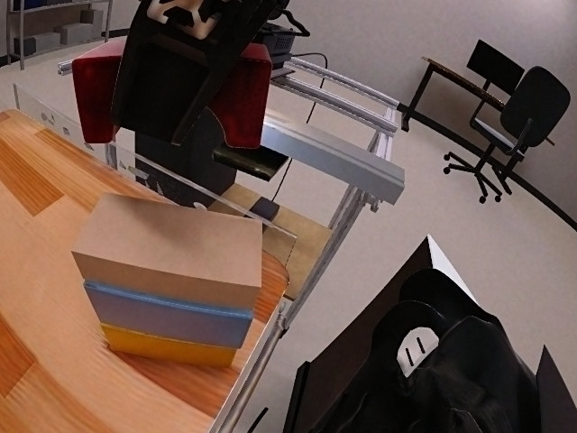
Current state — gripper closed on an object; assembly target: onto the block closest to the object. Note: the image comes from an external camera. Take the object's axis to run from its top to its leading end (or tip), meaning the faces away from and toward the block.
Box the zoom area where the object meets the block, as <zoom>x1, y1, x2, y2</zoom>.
<zoom>20, 20, 340, 340</zoom>
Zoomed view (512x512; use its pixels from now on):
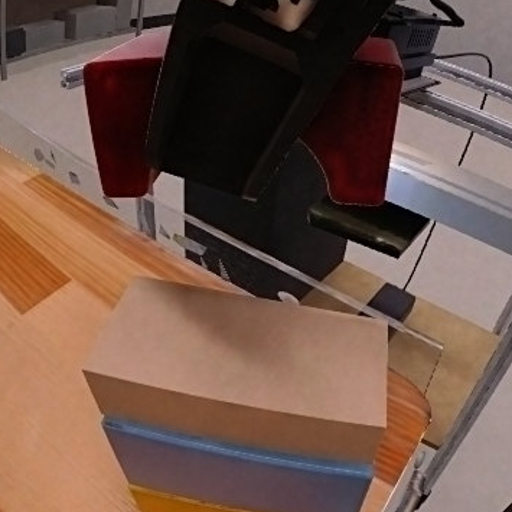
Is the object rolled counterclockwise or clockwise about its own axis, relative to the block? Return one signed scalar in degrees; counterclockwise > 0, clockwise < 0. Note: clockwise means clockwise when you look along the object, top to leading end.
5
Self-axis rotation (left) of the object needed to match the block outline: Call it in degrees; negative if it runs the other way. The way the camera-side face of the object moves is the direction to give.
5
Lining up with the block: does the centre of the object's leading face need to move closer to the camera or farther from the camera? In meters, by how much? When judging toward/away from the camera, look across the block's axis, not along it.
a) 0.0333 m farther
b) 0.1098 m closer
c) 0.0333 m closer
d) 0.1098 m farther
c
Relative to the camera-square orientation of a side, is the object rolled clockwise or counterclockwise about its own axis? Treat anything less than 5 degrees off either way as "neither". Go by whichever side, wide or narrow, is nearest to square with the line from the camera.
clockwise
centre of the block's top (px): (241,343)
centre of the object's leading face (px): (248,169)
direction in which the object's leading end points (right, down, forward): [-0.19, 0.72, 0.66]
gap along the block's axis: 0.0211 m
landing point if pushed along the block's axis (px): (242,244)
